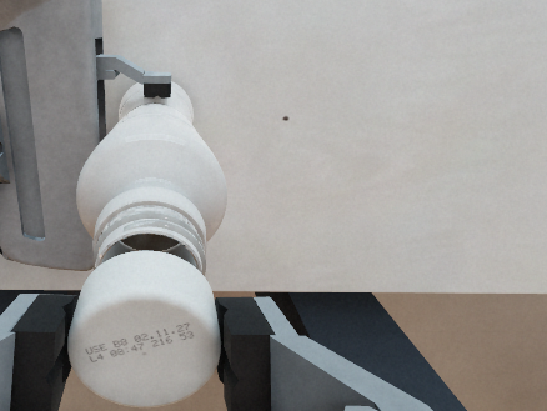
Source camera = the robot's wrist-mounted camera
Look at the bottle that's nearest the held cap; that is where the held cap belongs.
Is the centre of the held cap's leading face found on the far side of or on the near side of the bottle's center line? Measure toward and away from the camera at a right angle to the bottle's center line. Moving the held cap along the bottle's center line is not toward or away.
Far side
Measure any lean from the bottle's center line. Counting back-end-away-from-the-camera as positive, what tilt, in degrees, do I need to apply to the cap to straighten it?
2 degrees
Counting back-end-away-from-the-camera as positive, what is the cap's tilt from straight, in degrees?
-2 degrees
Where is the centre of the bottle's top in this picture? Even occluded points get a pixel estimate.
(148, 275)
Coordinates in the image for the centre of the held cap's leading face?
(146, 306)
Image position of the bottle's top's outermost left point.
(93, 273)
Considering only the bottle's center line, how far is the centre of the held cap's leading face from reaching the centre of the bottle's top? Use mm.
6.4 mm
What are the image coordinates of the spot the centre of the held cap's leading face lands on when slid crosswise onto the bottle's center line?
(147, 294)
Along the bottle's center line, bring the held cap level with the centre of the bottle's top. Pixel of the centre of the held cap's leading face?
(147, 286)
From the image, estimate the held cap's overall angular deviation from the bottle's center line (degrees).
2°
